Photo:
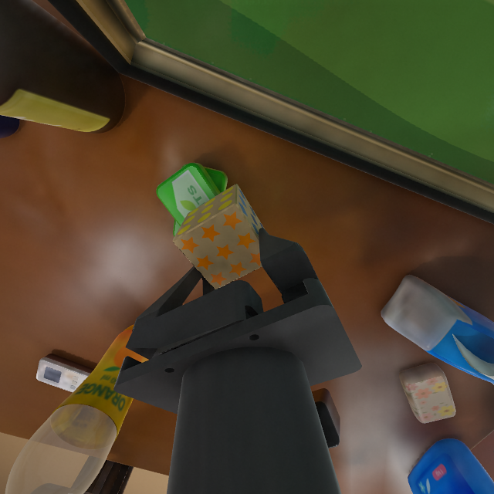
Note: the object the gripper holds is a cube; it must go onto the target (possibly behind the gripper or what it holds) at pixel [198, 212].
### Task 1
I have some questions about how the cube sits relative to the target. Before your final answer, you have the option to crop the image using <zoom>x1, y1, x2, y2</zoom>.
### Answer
<zoom>130, 80, 400, 350</zoom>
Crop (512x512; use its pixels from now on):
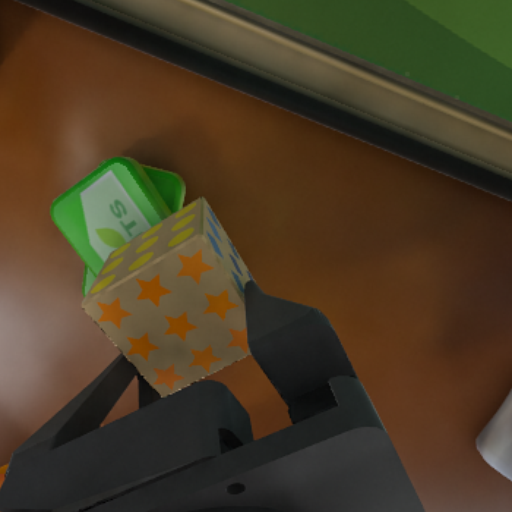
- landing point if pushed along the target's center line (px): x=188, y=265
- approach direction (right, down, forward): [0.04, -0.35, 0.94]
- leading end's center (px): x=185, y=270

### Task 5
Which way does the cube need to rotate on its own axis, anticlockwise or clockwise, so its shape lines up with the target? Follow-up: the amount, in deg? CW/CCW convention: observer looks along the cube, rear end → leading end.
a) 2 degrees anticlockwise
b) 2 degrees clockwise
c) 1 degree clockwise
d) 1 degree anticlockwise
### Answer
a

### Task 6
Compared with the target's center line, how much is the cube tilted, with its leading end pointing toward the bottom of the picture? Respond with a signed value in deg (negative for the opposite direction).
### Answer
-9

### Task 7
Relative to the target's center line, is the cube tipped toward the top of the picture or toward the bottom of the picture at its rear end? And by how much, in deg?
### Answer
down, 9 degrees

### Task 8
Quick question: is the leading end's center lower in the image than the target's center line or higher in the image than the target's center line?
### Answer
lower
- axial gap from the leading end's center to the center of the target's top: 11 mm
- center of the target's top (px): x=130, y=250
